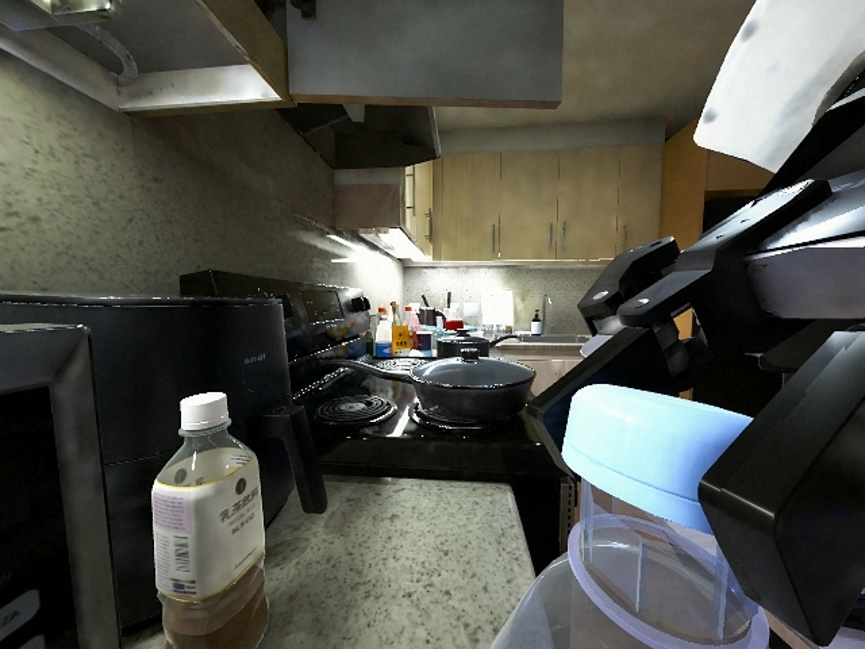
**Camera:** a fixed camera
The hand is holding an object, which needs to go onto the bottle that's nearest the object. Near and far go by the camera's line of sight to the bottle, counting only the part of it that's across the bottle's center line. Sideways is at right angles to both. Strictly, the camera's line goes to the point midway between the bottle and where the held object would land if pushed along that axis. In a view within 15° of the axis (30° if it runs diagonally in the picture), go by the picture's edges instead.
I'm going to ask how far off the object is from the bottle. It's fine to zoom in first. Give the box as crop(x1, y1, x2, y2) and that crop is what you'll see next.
crop(450, 280, 800, 630)
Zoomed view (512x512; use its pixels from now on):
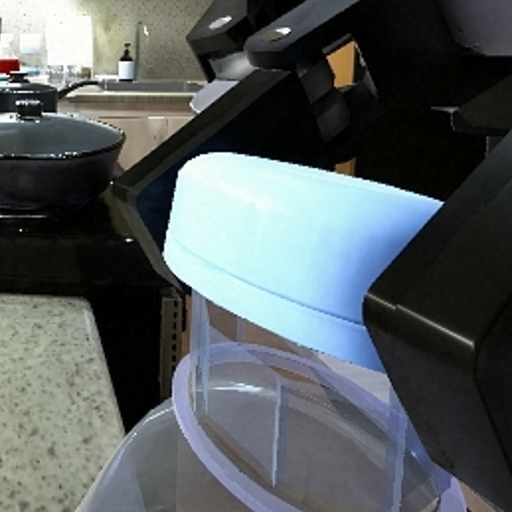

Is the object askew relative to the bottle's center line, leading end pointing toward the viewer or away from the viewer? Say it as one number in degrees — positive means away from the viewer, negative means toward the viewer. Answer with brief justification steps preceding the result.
If it were straight, the object would be seen about 63° from end-on
It's seen about 75° from end-on
Its upper end leans 75 - 63 = 12° away from the viewer, so its leading end points toward the viewer
Answer: -12

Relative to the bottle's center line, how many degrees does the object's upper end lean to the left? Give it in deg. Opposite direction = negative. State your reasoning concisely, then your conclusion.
Leading end at (296, 298)
10 mm back along its center line: (308, 222)
If it were straight, that would be at (300, 224)
The difference has a component of 8.2 px to the right
At about 9.8 px/mm, that's 8.2 / 9.8 = 0.8 mm
Its upper end leans asin(0.8 / 10) = 5° that way, so its leading end points to the left
Answer: -5

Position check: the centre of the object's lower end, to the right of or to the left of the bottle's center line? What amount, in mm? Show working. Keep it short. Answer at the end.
Leading end at (296, 298), bottle at (303, 324)
Gap along the axis ≈ 3.1 mm
Pushed straight on, it lands at (295, 321)
Its miss has a component of 8.8 px to the left
Scale that way ≈ 10.0 px/mm
Offset = 8.8 / 10.0 = 0.9 mm
Answer: 0.9 mm left
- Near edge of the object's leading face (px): (296, 345)
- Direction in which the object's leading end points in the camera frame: [-0.18, 0.98, -0.03]
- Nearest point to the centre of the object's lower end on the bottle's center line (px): (304, 301)
